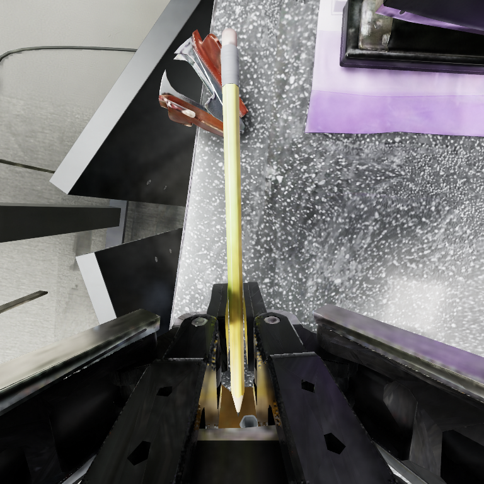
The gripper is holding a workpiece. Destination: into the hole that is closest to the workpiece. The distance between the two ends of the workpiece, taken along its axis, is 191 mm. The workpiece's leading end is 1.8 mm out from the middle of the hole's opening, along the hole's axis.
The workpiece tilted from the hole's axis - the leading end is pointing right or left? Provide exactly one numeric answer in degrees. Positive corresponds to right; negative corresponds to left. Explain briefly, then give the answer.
Leading end at (238, 416)
50 mm back along its center line: (236, 335)
If it were straight, that would be at (234, 334)
The difference has a component of 1.6 px right
At about 1.88 px/mm, that's 1.6 / 1.88 = 0.9 mm
Its back end leans asin(0.9 / 50) = 1° that way, so its leading end points left
Answer: -1

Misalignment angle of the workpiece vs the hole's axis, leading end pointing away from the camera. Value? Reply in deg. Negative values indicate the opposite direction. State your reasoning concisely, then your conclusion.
Leading end at (238, 416)
50 mm back along its center line: (236, 335)
If it were straight, that would be at (234, 334)
The difference has a component of 0.4 px toward the camera
At about 1.1 px/mm, that's 0.4 / 1.1 = 0.4 mm
Its back end leans asin(0.4 / 50) = 0° that way
Answer: 0

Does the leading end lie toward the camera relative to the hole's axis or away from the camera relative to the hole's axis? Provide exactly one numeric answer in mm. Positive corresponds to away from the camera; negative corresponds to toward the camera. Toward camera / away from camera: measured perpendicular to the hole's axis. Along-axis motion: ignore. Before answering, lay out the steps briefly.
Leading end at (238, 416), hole at (249, 423)
Gap along the axis ≈ 1.8 mm
Pushed straight in, it lands at (238, 418)
Its miss has a component of 5.8 px away from the camera
Scale that way ≈ 1.78 px/mm
Offset = 5.8 / 1.78 = 3.3 mm
Answer: 3.3
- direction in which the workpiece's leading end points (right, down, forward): [0.02, 0.99, 0.15]
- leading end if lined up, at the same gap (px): (249, 421)
